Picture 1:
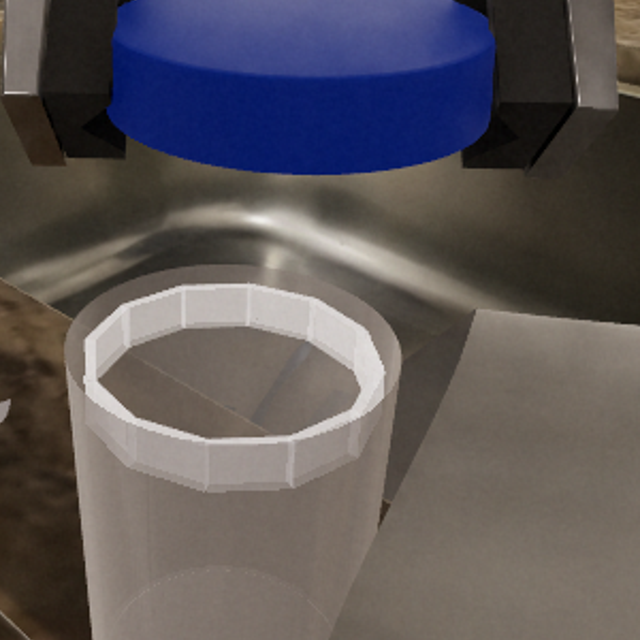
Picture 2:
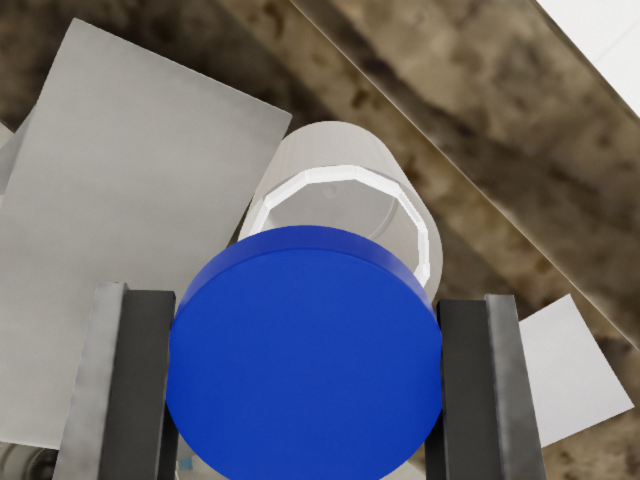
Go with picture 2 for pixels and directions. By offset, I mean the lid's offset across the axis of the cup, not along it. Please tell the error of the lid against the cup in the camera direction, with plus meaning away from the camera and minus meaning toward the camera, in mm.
+2.0 mm

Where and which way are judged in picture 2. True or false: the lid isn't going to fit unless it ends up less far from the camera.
True

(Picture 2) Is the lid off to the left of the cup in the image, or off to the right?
It's off to the left.
